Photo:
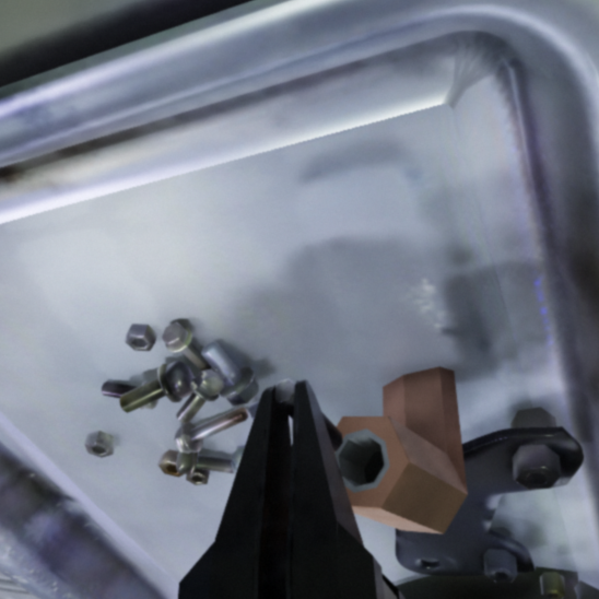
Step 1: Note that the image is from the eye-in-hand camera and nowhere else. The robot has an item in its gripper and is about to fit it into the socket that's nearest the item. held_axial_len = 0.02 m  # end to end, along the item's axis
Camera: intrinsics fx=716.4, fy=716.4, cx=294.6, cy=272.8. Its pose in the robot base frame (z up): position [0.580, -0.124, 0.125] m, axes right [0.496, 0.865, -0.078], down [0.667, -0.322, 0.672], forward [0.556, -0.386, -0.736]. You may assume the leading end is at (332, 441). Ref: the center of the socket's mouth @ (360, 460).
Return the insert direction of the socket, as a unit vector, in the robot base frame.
[0.95, 0.00, -0.32]
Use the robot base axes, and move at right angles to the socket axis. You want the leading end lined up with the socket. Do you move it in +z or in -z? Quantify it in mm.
3.1 mm +z
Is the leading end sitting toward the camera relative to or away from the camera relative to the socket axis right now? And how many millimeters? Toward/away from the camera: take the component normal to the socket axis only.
4.5 mm away
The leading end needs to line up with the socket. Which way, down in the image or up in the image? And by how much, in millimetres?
0.7 mm down
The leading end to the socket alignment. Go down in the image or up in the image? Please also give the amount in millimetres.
0.7 mm down
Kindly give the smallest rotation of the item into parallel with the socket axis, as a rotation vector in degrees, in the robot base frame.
[1, 12, 3]
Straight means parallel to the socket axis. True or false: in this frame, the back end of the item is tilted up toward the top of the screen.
True
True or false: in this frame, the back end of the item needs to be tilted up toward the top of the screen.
False
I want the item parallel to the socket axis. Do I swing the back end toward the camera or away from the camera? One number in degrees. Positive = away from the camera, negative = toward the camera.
-5
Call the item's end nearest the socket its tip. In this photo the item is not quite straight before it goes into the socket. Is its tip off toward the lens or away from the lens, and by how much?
Toward the lens, 5°
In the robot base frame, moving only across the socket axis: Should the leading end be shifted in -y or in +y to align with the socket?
+y
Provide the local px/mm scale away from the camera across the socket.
4.7
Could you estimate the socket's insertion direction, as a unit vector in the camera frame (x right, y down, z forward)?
[0.49, 0.41, 0.77]
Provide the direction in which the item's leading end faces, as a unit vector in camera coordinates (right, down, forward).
[0.45, 0.60, 0.66]
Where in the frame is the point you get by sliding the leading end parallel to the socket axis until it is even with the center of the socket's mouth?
(343, 447)
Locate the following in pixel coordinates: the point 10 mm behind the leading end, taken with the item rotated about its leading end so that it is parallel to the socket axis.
(306, 428)
